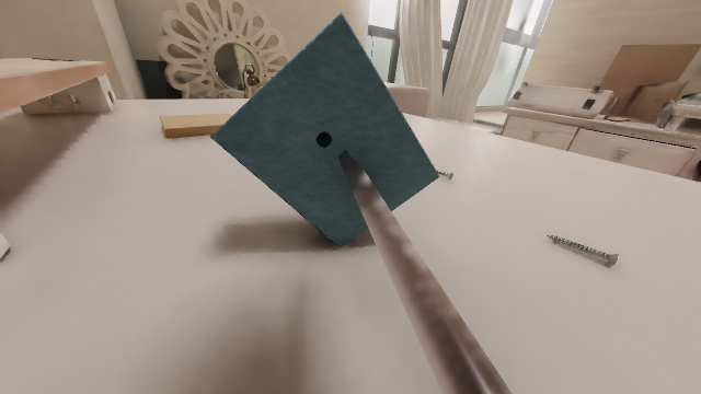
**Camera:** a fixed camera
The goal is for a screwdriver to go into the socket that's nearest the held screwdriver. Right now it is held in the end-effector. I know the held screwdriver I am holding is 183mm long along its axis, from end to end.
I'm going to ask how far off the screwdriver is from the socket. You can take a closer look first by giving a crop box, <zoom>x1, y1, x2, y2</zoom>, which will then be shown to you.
<zoom>270, 100, 380, 210</zoom>
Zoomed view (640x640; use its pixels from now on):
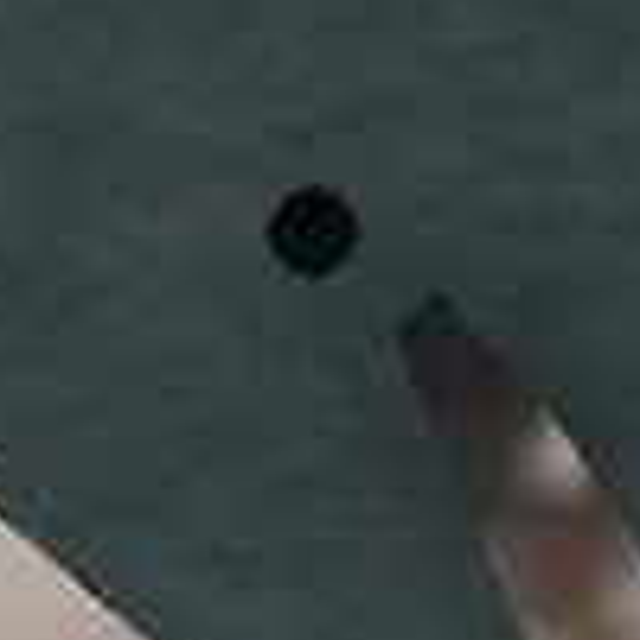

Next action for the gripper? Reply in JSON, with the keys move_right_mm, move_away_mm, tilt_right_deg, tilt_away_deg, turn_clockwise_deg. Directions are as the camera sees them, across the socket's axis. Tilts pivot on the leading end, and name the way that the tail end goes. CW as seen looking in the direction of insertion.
{"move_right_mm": -4.6, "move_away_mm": -2.0, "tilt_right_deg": -1, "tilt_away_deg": 1, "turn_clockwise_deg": 0}

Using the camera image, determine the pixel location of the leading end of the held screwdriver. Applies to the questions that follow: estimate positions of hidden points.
(425, 309)

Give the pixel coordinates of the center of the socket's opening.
(313, 233)

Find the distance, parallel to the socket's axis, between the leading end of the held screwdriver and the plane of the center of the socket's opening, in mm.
14.7 mm

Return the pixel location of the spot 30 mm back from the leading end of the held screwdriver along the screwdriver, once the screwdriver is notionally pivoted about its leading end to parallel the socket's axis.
(549, 569)

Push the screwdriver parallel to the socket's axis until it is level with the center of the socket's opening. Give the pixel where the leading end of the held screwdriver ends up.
(390, 236)

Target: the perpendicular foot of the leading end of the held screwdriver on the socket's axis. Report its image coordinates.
(335, 306)
